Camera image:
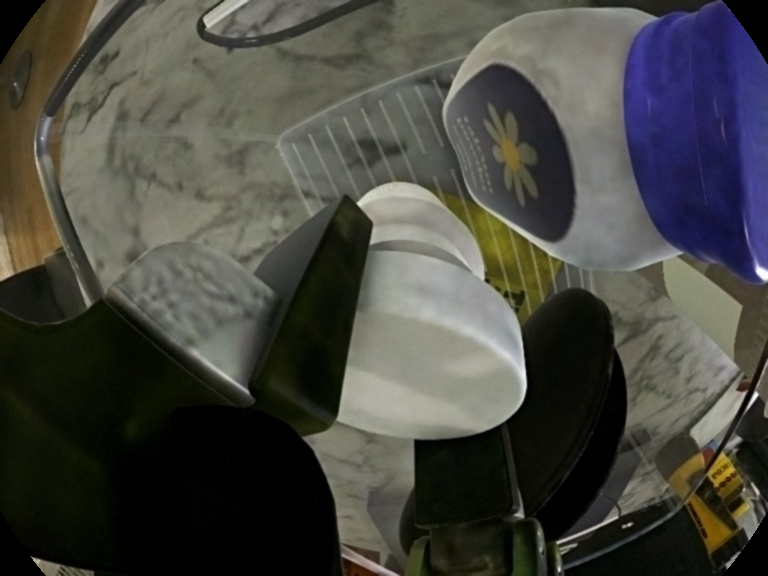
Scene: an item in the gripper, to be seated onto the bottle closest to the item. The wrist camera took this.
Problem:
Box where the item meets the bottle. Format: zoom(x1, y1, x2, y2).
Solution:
zoom(230, 146, 660, 576)
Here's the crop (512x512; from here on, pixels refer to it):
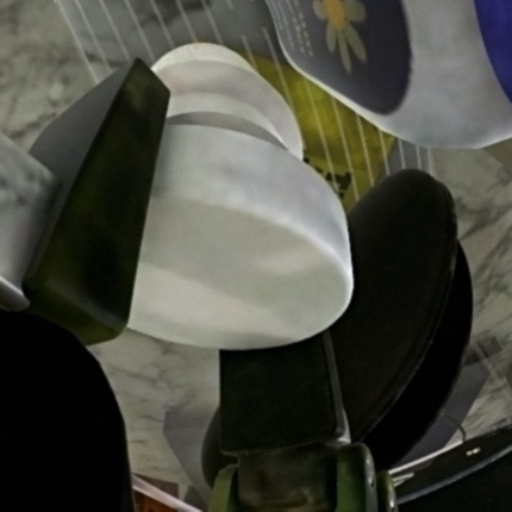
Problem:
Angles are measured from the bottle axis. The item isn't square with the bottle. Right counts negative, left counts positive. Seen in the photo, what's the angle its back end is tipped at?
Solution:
10°
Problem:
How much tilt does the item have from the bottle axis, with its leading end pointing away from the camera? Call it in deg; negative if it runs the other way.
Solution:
-20
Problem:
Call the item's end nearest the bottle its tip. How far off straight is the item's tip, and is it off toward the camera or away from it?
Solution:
20°, toward the camera
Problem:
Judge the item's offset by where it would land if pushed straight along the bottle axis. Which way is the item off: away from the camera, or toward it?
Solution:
toward
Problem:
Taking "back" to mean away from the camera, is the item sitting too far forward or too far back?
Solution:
too far forward
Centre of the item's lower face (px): [202, 238]
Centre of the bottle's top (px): [204, 213]
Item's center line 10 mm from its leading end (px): [191, 291]
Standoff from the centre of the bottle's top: 11.0 mm
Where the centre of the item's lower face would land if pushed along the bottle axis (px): [202, 205]
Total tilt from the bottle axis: 22°
